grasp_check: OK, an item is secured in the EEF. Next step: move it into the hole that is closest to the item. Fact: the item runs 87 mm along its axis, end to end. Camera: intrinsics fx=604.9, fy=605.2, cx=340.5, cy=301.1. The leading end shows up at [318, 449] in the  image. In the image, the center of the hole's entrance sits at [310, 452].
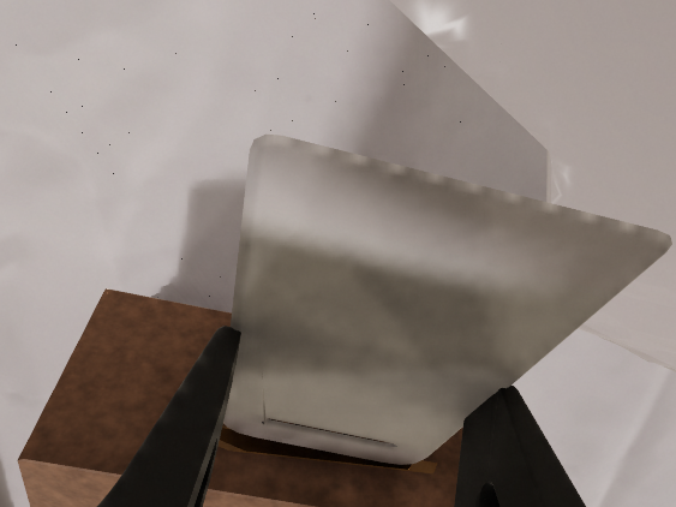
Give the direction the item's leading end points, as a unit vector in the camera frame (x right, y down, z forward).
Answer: [-0.21, 0.49, 0.84]
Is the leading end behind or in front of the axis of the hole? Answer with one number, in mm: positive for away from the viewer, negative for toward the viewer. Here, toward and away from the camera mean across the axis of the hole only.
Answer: -0.4
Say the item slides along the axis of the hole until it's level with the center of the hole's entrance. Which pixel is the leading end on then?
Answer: [316, 456]
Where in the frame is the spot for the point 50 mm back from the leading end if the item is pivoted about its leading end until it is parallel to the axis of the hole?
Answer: [377, 282]
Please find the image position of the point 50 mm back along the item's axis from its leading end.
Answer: [378, 351]
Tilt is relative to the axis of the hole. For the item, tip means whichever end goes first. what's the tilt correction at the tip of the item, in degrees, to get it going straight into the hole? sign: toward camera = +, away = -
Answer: +15°
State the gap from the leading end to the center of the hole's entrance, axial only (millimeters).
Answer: 2.7 mm
